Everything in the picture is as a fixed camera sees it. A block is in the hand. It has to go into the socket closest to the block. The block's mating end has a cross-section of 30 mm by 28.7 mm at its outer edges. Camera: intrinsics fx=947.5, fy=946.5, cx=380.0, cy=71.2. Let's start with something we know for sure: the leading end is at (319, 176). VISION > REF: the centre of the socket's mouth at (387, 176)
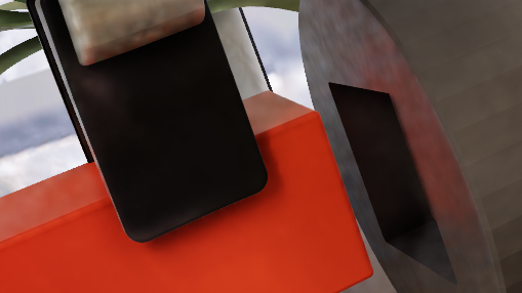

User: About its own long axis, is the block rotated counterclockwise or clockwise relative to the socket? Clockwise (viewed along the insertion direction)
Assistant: clockwise
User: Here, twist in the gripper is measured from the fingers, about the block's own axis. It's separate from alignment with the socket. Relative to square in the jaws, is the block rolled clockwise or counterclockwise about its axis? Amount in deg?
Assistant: 2° clockwise
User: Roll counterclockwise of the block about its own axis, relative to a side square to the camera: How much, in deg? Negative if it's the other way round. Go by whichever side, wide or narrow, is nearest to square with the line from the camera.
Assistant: -18
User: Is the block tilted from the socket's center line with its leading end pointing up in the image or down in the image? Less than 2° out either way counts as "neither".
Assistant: neither
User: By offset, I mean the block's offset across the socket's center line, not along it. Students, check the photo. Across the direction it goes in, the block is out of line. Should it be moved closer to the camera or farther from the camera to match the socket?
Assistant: Farther
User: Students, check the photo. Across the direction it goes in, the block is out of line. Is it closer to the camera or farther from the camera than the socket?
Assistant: Closer
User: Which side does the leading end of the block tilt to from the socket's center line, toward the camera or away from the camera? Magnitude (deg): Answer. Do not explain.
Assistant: 1° away
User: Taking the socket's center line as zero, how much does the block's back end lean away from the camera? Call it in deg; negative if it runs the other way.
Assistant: -1
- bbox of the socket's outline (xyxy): [327, 81, 459, 287]
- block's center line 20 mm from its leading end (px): (209, 224)
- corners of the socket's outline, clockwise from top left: (327, 81), (391, 93), (459, 287), (384, 241)
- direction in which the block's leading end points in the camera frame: [0.88, -0.36, 0.31]
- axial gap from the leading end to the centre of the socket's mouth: 11.4 mm
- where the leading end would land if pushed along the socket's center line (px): (379, 150)
